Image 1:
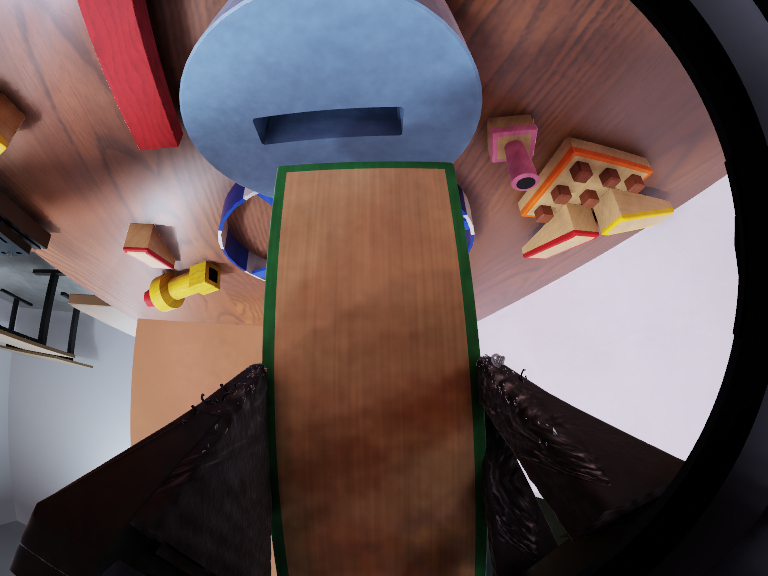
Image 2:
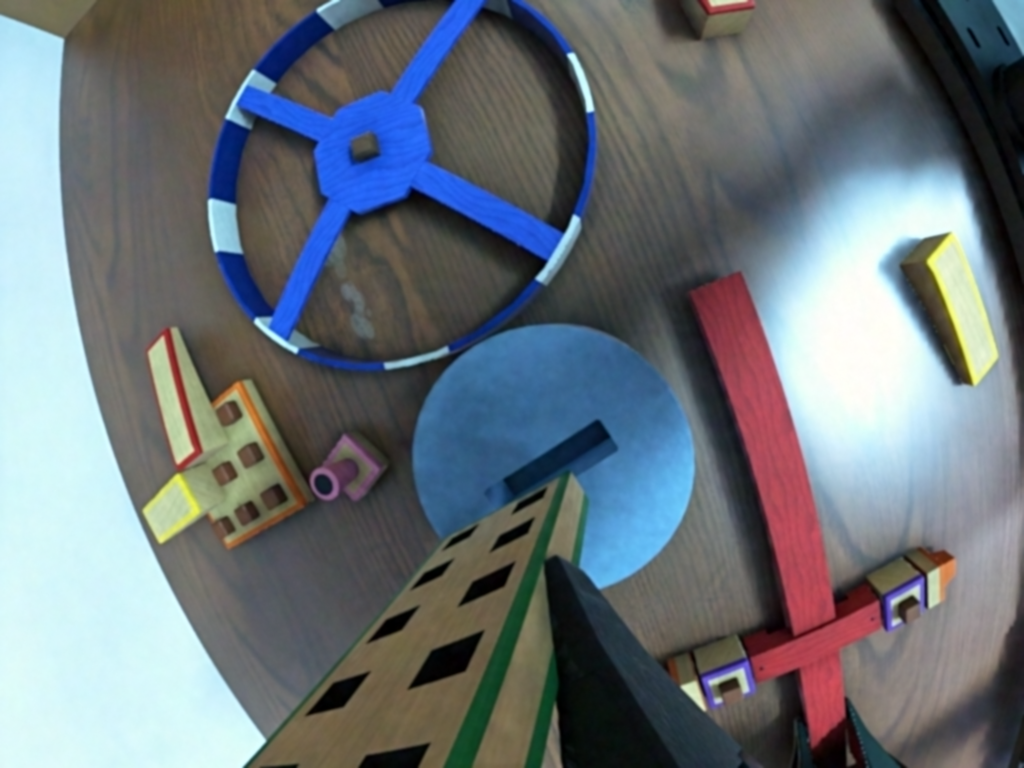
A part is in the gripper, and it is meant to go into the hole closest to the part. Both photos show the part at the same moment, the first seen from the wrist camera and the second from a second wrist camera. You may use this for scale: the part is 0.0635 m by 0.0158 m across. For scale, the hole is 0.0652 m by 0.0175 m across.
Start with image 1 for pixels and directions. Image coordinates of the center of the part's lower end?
[365, 172]
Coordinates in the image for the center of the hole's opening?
[328, 124]
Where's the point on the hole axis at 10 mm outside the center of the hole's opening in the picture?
[326, 140]
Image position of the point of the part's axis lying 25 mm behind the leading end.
[367, 232]
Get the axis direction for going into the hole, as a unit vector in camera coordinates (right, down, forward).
[-0.04, -0.94, 0.33]
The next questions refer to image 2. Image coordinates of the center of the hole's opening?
[549, 471]
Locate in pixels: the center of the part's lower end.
[513, 521]
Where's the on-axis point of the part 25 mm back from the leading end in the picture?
[500, 546]
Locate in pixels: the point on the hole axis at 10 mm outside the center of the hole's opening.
[547, 478]
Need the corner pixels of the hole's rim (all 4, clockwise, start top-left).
[482, 491], [598, 417], [619, 449], [503, 520]
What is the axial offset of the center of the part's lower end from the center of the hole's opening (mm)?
32
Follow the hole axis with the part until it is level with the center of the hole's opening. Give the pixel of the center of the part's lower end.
[524, 494]
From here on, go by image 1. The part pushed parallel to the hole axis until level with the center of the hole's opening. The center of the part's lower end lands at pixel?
[364, 116]
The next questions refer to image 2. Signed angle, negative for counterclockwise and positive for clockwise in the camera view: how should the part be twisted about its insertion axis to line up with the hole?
-2°
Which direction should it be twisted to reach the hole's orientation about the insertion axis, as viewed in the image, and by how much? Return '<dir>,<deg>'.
counterclockwise,2
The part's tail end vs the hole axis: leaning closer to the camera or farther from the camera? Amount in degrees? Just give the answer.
1 degree closer
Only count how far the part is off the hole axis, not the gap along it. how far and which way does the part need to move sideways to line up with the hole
7 mm right
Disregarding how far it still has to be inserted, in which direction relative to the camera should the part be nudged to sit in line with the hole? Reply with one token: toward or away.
toward
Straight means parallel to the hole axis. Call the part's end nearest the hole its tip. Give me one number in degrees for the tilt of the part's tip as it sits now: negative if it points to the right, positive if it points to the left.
-2°
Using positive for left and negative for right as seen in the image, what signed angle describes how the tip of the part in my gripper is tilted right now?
-2°
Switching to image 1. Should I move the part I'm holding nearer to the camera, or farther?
I should move it farther.
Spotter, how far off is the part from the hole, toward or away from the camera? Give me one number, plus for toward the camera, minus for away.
+5 mm
